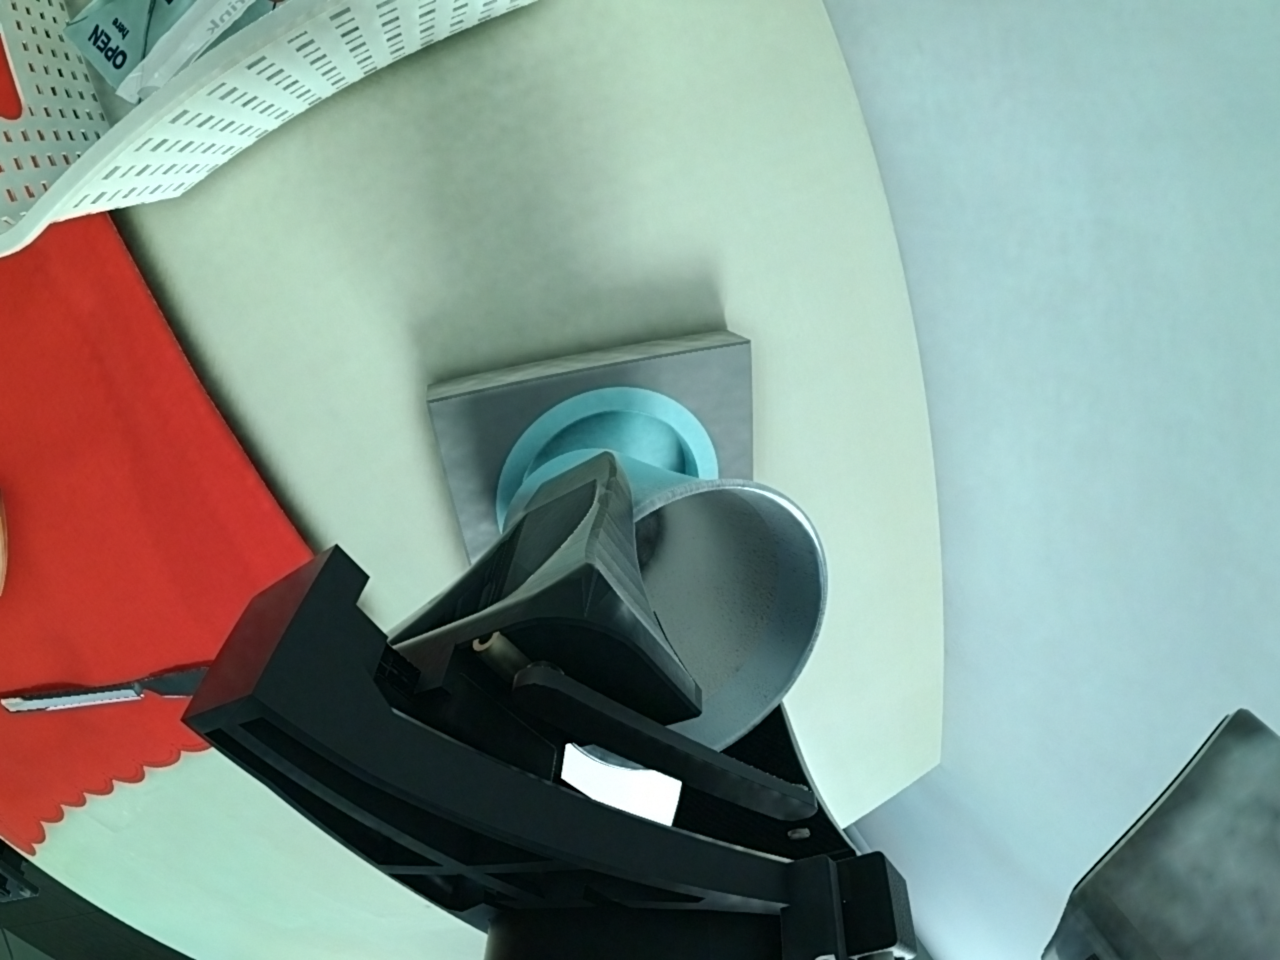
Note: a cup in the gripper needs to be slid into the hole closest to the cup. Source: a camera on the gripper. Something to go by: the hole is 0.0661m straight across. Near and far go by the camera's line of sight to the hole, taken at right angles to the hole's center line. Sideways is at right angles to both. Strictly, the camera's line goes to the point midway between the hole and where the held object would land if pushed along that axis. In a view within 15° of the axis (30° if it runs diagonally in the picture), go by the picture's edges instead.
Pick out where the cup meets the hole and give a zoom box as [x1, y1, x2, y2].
[410, 260, 920, 770]
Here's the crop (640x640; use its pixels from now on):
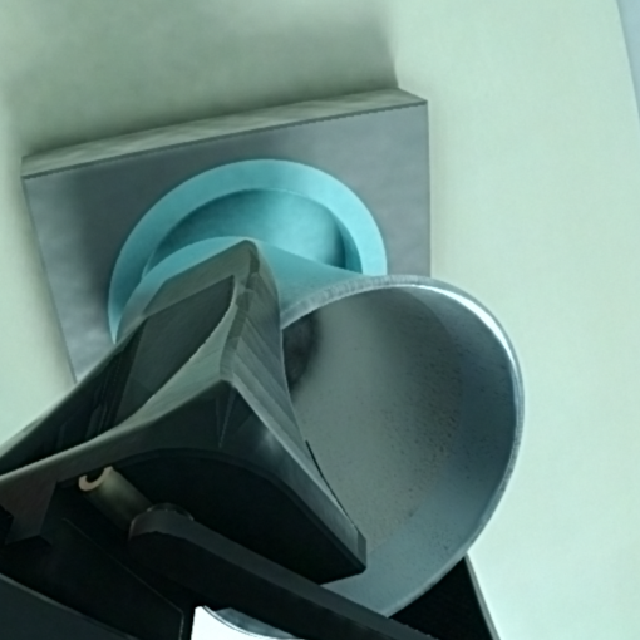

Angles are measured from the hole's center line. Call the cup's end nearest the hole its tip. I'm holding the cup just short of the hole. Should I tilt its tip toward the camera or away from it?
Toward the camera.

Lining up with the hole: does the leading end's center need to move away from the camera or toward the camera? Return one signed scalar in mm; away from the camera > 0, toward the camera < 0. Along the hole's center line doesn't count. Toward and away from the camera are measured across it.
-2

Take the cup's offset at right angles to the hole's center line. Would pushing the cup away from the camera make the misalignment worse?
Yes

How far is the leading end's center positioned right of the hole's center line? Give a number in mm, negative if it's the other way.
-14

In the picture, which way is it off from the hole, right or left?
left

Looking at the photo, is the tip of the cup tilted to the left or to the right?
To the left.

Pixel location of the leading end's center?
[218, 341]

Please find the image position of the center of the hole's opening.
[254, 300]

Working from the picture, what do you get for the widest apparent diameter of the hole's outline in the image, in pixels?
234 px

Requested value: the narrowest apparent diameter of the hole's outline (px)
200 px

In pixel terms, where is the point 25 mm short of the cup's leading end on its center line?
[254, 375]

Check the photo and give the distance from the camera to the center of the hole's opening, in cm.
20.6 cm

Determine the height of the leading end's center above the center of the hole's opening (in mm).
7 mm

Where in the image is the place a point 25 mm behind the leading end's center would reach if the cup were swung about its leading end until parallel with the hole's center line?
[241, 391]

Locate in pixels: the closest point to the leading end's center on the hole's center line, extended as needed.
[261, 312]

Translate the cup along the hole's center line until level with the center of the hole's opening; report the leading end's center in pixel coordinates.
[212, 328]
